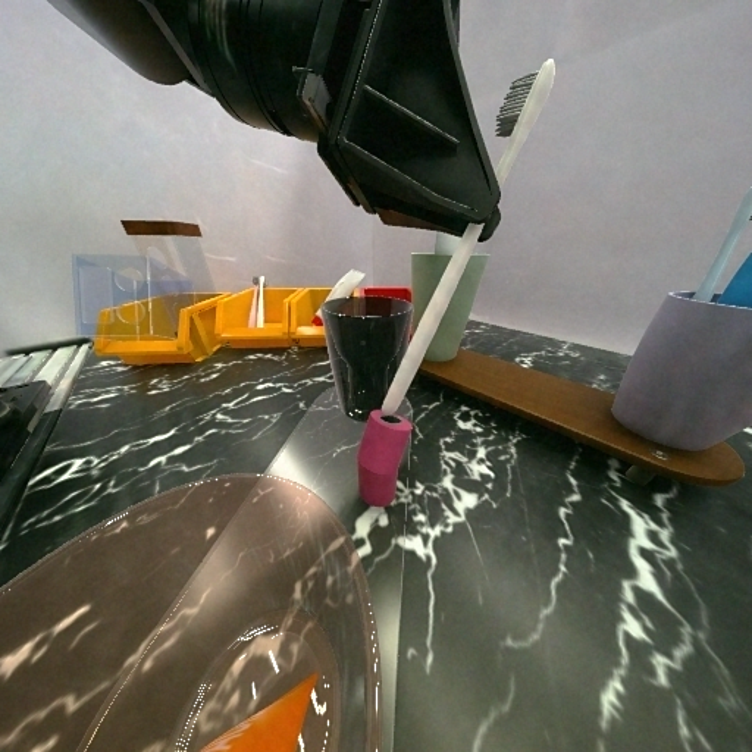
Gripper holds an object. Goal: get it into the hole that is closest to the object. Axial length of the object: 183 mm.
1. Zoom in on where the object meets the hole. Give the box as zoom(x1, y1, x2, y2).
zoom(330, 310, 480, 460)
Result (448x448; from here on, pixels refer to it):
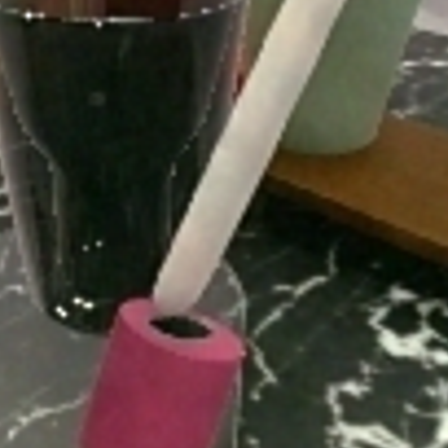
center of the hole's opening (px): (181, 327)
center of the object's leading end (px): (168, 311)
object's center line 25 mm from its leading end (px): (215, 211)
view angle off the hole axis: 71.5°
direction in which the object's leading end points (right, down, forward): [-0.38, 0.89, 0.25]
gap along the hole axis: 2.3 mm
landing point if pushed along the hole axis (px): (164, 321)
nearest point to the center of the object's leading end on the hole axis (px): (185, 318)
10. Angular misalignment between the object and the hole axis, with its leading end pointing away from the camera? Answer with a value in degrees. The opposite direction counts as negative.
5.0
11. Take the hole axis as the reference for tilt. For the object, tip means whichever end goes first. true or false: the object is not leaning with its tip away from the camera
false
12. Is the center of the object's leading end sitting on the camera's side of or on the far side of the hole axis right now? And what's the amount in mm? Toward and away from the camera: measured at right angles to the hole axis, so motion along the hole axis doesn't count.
Hard to tell from this view: probably between 7.0 mm to the camera's side and 6.0 mm to the far side. I'd look again from closer, or from another side.
